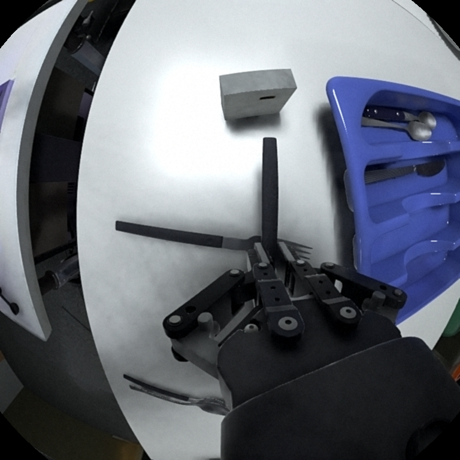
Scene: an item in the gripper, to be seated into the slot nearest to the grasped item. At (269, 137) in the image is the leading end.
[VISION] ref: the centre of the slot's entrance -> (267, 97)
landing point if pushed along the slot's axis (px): (259, 96)
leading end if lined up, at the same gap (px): (277, 137)
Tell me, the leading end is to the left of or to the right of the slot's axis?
left
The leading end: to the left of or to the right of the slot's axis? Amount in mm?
left, 6 mm
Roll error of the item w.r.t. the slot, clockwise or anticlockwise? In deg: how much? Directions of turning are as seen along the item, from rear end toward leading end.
Hard to tell from this view: probably between 20° clockwise and 12° anticlockwise. A closer look or another angle would help.
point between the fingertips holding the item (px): (268, 253)
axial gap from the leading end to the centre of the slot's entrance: 33 mm
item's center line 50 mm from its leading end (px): (269, 204)
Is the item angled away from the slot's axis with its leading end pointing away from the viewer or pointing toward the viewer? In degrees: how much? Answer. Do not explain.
toward, 7°
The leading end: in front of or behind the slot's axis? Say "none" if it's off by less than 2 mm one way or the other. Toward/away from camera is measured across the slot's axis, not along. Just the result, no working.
in front
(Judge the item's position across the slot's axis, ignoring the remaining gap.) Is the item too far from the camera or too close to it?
Too close to the camera, by 5 mm.
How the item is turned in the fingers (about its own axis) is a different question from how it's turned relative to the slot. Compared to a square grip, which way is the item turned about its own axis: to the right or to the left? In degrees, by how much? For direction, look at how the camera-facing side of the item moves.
Hard to tell from this view: somewhere between 6° left and 27° right. I'd look again from closer, or from another side.
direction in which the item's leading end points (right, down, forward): [-0.04, -0.93, -0.38]
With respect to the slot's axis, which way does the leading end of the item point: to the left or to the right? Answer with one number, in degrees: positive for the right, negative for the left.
11
